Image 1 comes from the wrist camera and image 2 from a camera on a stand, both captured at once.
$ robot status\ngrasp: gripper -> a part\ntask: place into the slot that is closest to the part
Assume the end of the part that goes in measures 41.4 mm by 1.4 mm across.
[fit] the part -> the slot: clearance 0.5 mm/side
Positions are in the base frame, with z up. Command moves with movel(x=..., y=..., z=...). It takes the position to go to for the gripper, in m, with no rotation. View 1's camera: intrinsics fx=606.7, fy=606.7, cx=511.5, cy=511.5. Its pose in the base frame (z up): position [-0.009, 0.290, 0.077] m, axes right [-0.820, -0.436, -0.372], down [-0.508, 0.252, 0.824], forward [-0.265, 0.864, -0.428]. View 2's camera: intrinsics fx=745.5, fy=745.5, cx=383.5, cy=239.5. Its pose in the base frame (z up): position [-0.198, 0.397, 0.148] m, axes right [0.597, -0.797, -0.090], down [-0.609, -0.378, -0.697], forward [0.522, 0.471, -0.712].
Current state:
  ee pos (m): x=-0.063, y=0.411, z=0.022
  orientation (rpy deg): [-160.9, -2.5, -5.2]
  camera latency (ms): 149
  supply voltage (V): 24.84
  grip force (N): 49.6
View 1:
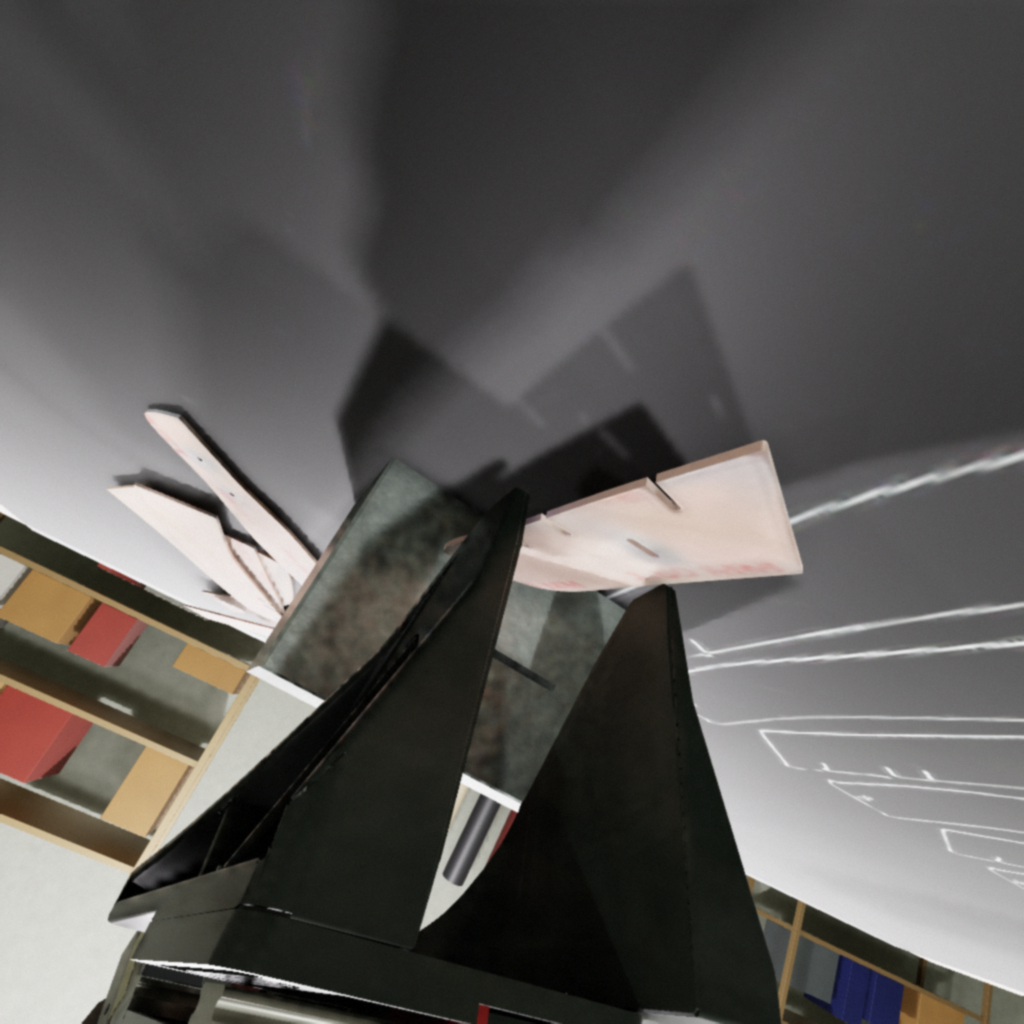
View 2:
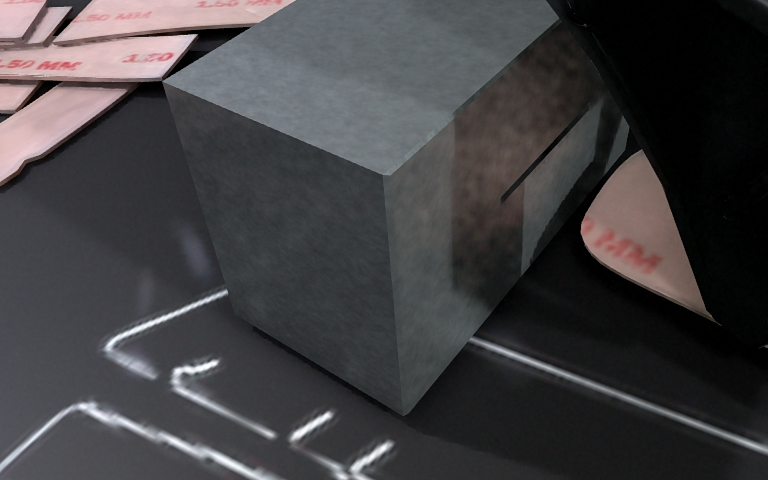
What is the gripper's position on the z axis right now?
0.022

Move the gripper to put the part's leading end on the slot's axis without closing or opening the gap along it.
movel(x=-0.076, y=0.411, z=0.041)
